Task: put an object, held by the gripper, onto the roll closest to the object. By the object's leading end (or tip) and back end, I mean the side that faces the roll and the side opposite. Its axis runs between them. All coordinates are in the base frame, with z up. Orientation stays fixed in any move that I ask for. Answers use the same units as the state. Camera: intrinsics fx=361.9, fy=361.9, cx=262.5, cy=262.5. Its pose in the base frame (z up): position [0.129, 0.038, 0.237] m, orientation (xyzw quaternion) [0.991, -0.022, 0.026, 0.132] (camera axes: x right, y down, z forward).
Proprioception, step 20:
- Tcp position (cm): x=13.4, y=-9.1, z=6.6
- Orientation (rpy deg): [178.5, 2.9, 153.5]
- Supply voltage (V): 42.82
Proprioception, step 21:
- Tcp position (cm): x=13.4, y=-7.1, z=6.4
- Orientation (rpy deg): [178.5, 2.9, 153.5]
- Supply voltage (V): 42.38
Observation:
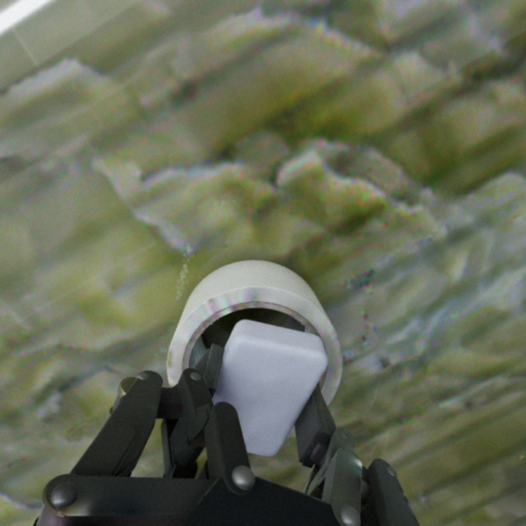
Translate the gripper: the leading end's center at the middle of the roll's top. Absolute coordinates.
x=13.3, y=-7.0, z=5.9

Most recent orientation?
[178.5, 2.9, 153.5]
